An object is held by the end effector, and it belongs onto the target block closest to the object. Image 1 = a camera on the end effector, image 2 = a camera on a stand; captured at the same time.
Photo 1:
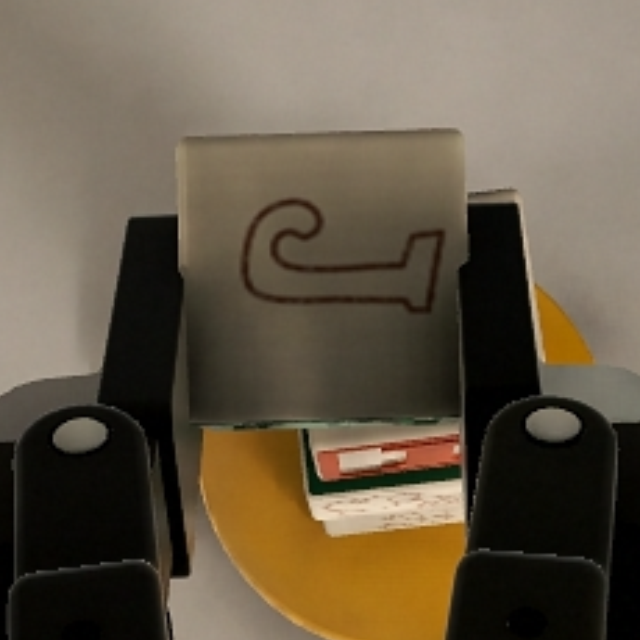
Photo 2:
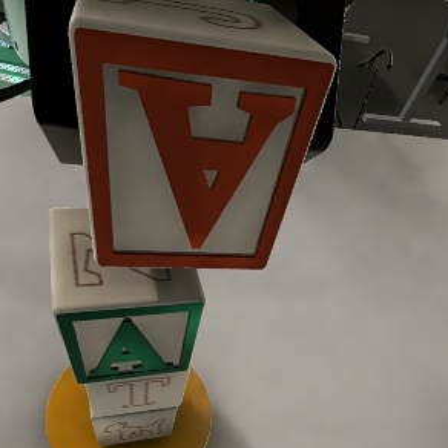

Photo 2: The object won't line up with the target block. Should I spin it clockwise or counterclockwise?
Spin it 6° counterclockwise.

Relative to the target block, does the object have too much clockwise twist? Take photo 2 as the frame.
Yes.

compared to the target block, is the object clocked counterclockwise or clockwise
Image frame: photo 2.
clockwise

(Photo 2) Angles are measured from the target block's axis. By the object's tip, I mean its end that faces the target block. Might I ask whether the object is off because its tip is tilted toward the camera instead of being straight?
Yes

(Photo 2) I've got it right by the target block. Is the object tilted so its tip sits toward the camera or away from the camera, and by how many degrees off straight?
Tip toward the camera, 7°

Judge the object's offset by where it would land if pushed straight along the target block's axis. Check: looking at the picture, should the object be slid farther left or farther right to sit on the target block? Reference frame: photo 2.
Farther left
